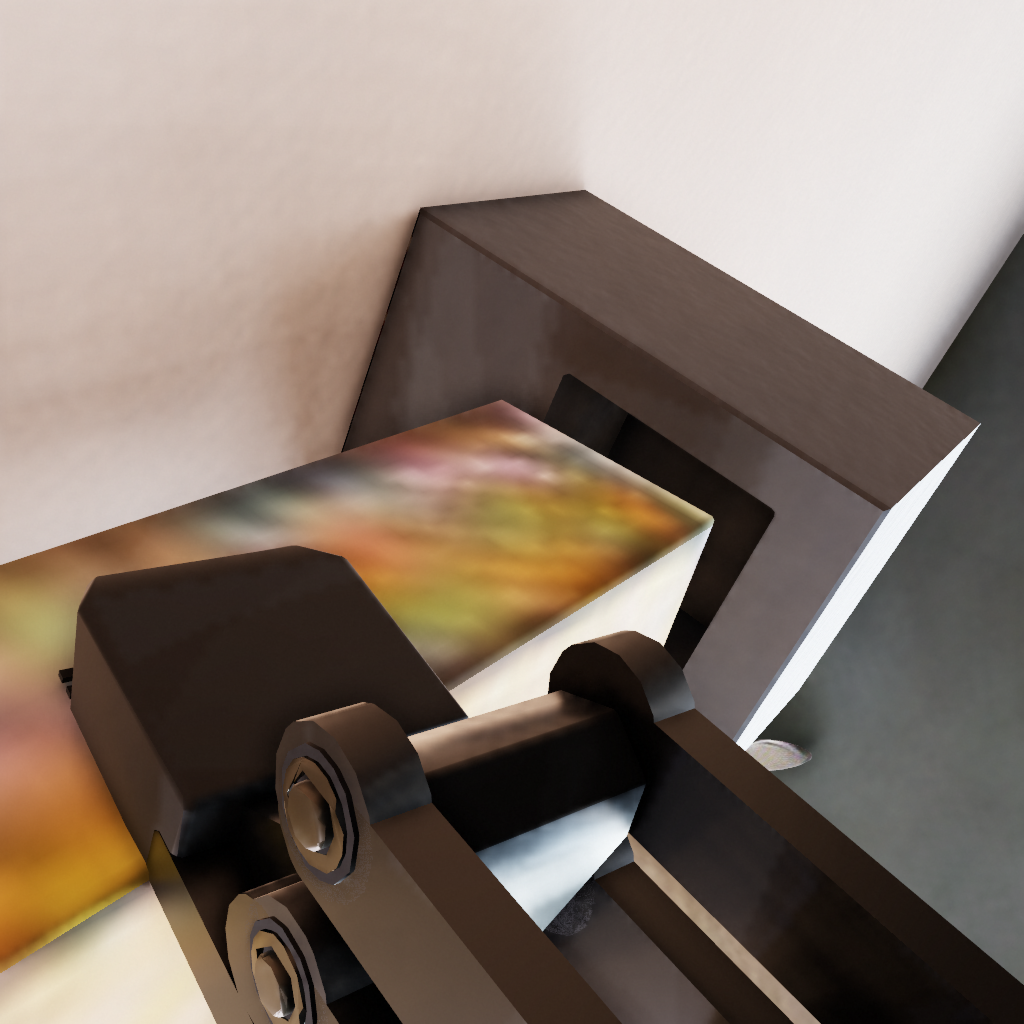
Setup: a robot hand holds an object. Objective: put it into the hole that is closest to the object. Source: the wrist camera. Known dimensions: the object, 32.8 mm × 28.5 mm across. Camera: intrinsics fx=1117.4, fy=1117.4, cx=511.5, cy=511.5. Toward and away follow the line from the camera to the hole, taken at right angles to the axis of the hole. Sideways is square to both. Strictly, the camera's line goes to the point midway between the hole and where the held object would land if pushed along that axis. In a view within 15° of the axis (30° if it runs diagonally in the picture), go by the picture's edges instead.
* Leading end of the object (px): [560, 581]
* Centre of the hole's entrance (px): [608, 553]
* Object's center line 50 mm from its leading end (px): [207, 784]
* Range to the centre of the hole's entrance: 13.4 cm
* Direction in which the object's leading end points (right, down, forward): [0.58, -0.27, 0.77]
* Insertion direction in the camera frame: [0.56, -0.28, 0.78]
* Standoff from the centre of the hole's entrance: 10.0 mm
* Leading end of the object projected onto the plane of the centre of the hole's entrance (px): [604, 554]
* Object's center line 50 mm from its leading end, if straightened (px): [222, 794]
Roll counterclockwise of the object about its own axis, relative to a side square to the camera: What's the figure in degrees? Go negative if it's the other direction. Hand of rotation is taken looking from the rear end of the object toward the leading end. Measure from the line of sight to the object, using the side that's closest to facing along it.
34.7
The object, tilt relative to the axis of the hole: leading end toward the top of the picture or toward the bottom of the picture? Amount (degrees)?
Down, 1.4°
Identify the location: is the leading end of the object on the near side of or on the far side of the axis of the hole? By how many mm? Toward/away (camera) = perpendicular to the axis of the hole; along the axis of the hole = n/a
Far side, 0.6 mm
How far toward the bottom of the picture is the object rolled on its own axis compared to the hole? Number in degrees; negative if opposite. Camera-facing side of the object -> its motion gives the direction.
-6.9
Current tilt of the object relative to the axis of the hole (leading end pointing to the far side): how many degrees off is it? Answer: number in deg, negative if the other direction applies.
-1.3
